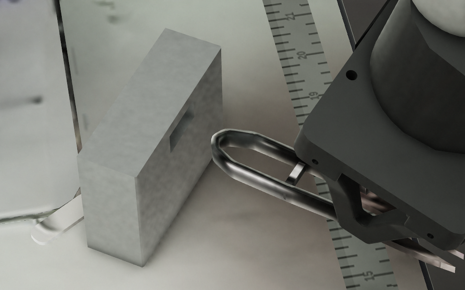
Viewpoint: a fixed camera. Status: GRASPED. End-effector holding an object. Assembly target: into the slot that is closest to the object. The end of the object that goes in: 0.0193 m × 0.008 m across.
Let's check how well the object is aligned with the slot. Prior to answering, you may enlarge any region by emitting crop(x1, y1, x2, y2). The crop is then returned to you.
crop(140, 0, 410, 270)
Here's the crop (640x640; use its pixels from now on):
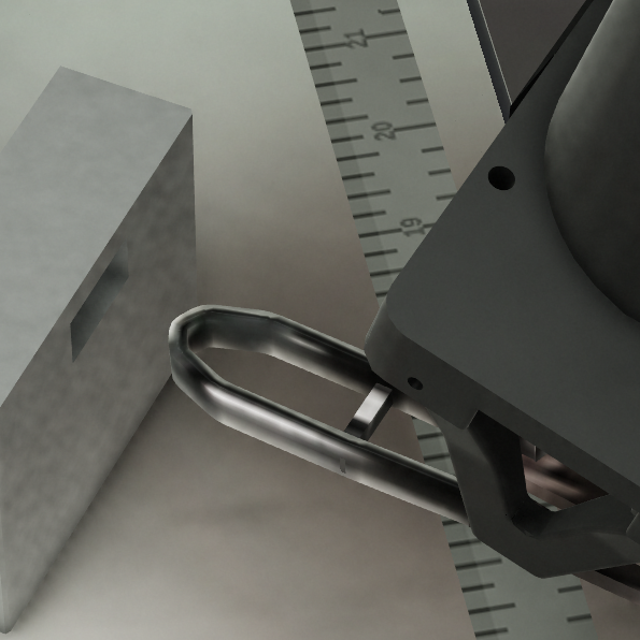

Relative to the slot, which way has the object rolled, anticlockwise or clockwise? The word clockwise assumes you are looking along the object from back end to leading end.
Anticlockwise

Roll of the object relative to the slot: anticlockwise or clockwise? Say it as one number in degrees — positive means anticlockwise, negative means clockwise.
4

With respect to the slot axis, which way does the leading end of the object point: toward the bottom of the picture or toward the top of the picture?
Up

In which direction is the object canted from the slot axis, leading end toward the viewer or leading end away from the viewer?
Away

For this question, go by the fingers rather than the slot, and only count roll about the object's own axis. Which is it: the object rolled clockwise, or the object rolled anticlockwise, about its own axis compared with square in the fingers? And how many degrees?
Anticlockwise, 1°

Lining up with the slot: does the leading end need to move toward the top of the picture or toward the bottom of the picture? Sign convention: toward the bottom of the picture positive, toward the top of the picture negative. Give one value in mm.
-2

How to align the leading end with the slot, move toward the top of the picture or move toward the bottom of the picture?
Up

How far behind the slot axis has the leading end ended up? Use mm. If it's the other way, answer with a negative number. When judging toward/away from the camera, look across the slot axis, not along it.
3

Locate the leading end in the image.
(174, 335)

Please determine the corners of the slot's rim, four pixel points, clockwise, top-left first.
(126, 236), (128, 277), (72, 363), (70, 323)

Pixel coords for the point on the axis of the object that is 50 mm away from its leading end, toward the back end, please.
(431, 451)

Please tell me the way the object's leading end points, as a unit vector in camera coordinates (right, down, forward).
[-0.85, -0.39, 0.36]

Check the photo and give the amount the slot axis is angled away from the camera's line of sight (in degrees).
72°

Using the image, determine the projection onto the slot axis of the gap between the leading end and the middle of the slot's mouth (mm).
14 mm

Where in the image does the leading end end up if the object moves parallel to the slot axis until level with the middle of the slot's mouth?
(101, 310)

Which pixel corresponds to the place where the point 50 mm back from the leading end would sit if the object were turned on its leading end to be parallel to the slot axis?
(446, 429)

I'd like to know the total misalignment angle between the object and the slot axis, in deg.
7°
